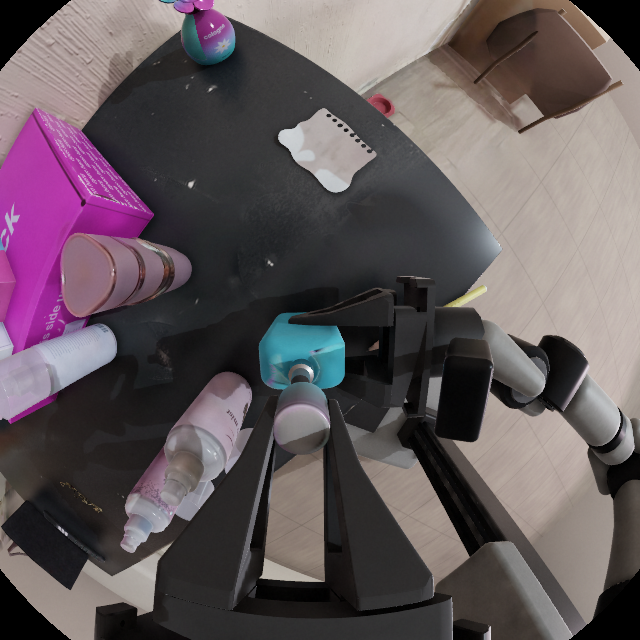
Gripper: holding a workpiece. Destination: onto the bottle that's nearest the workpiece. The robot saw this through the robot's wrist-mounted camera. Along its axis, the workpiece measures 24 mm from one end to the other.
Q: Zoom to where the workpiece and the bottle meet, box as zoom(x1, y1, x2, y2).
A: zoom(250, 360, 350, 460)
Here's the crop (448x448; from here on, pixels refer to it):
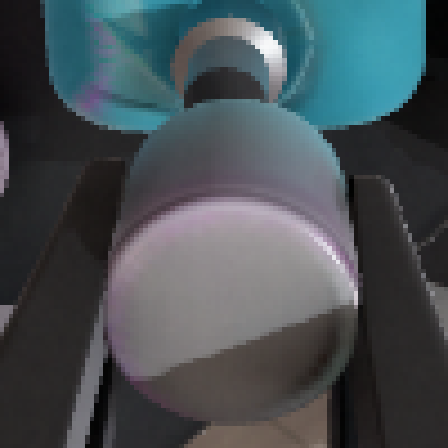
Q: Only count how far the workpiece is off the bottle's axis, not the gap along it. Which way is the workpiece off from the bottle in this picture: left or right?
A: right
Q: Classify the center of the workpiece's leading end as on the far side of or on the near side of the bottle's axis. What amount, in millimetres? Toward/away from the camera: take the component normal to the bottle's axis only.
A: near side, 1 mm
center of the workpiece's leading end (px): (236, 201)
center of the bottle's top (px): (225, 107)
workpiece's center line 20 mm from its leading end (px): (231, 296)
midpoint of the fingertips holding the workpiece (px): (235, 196)
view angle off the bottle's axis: 24°
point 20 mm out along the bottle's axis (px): (220, 188)
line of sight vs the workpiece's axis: 23°
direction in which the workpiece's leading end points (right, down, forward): [-0.04, -0.10, 0.99]
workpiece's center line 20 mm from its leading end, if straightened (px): (232, 314)
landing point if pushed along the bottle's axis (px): (240, 101)
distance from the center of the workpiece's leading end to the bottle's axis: 2 mm
